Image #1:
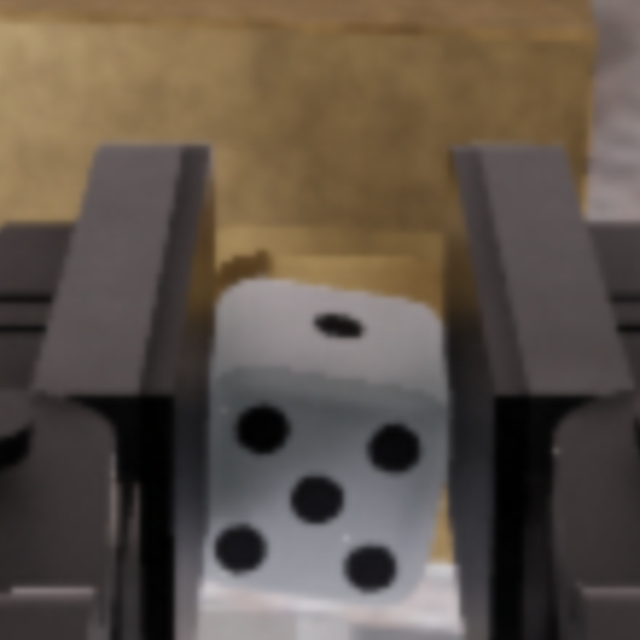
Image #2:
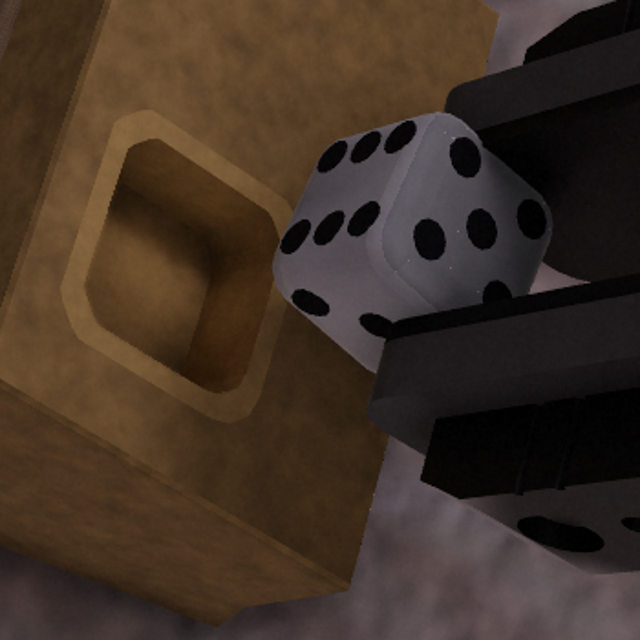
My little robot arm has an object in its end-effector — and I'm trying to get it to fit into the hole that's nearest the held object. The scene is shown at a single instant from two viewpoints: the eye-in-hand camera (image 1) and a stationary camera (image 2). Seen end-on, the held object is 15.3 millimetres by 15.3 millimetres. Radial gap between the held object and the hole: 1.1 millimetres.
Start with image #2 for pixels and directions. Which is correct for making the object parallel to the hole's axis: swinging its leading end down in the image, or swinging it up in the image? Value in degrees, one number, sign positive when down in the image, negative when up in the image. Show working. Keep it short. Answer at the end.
Leading end at (348, 262)
10 mm back along its center line: (434, 241)
If it were straight, that would be at (435, 238)
The difference has a component of 2.3 px down in the image
At about 13.09 px/mm, that's 2.3 / 13.09 = 0.2 mm
Its back end leans asin(0.2 / 10) = 1° that way, so its leading end points up in the image
Final answer: +1
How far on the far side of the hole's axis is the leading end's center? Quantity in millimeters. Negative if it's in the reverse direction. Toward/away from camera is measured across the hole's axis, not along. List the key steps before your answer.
Image #2: leading end at (348, 262), hole at (186, 266)
Image #1: leading end at (318, 384), hole at (328, 371)
Let g be the gap along the axis, d the offset away from image #2's camera, and s the offset downward in image #2
s ≈ 3.2 mm
In image #2 it looks 12.3 mm out along the axis: 0.65 g + 0.76 d - 0.01 s = 12.3
In image #1 it looks 0.8 mm out along the axis: 0.42 g - 0.67 d - 0.61 s = 0.8
Solving: g = 13.7 mm, d = 4.5 mm
Final answer: +4.5
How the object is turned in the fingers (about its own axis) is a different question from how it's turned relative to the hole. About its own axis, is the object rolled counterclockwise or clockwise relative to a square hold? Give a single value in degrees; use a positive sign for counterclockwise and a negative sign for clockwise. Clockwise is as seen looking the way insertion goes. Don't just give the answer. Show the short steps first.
Across its leading end, its midline runs from (285, 207) to (408, 315)
Square in the fingers, that would run from (280, 220) to (413, 302)
So it's rolled about 10° clockwise
Final answer: -10
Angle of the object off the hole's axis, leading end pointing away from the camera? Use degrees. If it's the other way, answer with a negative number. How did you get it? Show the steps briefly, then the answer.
If it were straight, the object would be seen about 44° from end-on
It's seen about 43° from end-on
Its back end leans 44 - 43 = 1° toward the camera, so its leading end points away from the camera
Final answer: +1
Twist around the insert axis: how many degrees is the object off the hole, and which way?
8°, clockwise
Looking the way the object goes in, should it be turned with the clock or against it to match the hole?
Against it
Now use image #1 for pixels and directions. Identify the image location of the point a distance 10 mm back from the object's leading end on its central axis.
(317, 457)
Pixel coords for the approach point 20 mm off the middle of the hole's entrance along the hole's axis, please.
(319, 509)
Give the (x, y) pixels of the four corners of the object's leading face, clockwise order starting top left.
(224, 262), (450, 297), (409, 502), (186, 469)
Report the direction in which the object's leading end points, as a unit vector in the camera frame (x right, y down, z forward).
[-0.06, -0.25, 0.97]
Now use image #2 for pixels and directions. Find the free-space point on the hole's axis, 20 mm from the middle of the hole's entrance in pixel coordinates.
(351, 218)
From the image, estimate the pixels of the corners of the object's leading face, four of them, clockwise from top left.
(319, 135), (439, 244), (376, 390), (250, 281)
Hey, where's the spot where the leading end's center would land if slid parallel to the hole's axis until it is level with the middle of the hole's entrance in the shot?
(236, 293)
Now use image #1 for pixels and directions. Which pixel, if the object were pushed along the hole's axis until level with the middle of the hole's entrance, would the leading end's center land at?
(324, 297)
